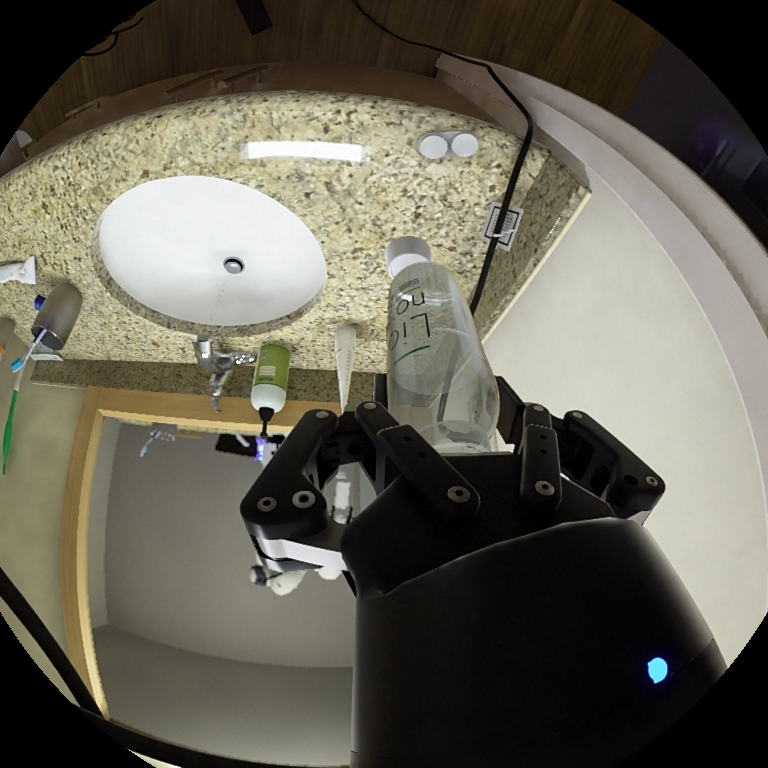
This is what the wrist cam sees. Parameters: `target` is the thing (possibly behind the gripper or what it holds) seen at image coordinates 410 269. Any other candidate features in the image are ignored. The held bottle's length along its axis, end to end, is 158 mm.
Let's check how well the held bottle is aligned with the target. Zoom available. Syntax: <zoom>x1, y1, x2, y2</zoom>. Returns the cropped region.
<zoom>310, 190, 580, 460</zoom>
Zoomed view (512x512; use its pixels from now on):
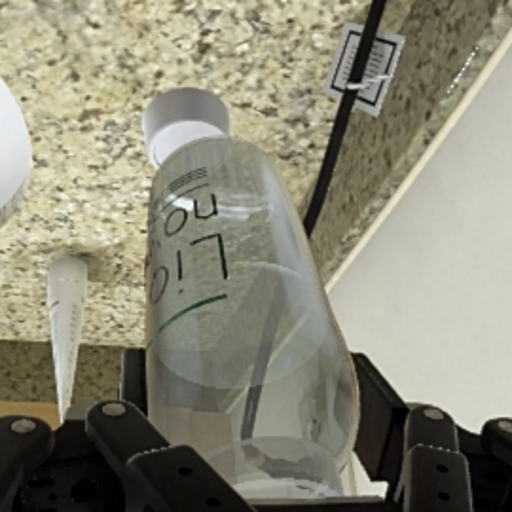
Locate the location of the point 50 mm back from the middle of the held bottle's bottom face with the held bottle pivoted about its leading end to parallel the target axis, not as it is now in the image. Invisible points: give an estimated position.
(232, 294)
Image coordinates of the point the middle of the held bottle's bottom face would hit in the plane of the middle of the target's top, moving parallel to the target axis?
(215, 176)
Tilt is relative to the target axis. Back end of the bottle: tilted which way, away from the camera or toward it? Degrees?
Toward the camera, 15.1°
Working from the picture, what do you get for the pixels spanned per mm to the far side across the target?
1.8
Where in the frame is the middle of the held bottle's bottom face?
(217, 192)
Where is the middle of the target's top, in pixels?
(190, 151)
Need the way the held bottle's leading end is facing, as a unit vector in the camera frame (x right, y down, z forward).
[0.01, -0.75, 0.66]
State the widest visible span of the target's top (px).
83 px
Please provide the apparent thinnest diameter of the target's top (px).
59 px
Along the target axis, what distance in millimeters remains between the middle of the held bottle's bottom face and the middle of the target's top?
9 mm
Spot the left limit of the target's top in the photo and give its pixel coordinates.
(148, 157)
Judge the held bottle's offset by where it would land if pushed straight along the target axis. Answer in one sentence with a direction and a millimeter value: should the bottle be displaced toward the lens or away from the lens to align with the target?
It should be displaced 16 mm toward the lens.
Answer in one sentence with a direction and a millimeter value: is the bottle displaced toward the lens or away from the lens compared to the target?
It is displaced 16 mm away from the lens.
